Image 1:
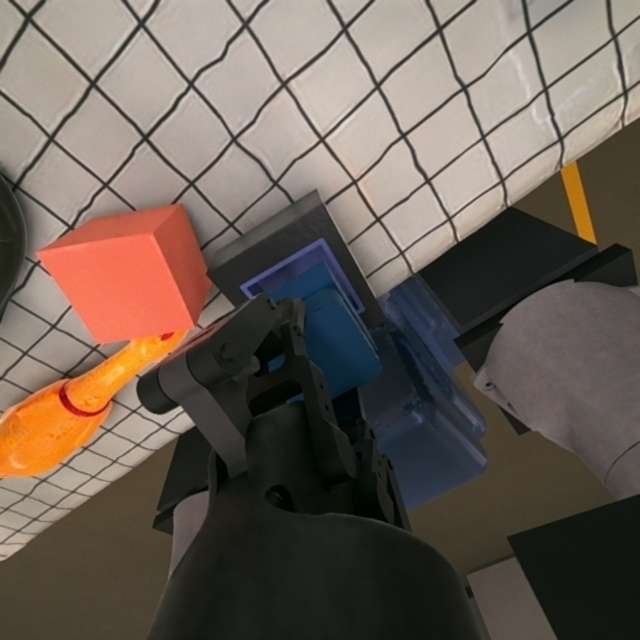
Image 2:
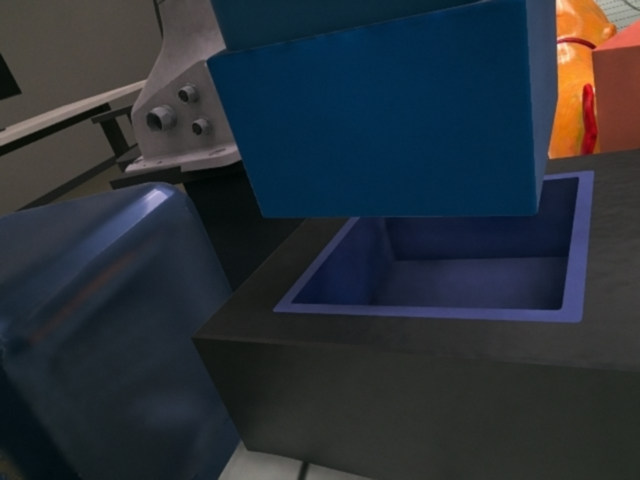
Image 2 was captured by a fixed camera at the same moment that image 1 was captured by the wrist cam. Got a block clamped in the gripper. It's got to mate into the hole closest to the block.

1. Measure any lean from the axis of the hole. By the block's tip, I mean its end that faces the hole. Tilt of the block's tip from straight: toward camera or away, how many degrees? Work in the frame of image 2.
Away, 6°

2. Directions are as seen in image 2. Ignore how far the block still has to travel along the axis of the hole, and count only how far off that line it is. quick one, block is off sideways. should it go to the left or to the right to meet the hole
to the right

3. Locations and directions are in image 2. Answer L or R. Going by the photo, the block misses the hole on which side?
L

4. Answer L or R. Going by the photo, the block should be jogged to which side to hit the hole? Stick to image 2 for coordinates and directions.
R

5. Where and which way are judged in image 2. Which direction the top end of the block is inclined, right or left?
It is inclined to the right.
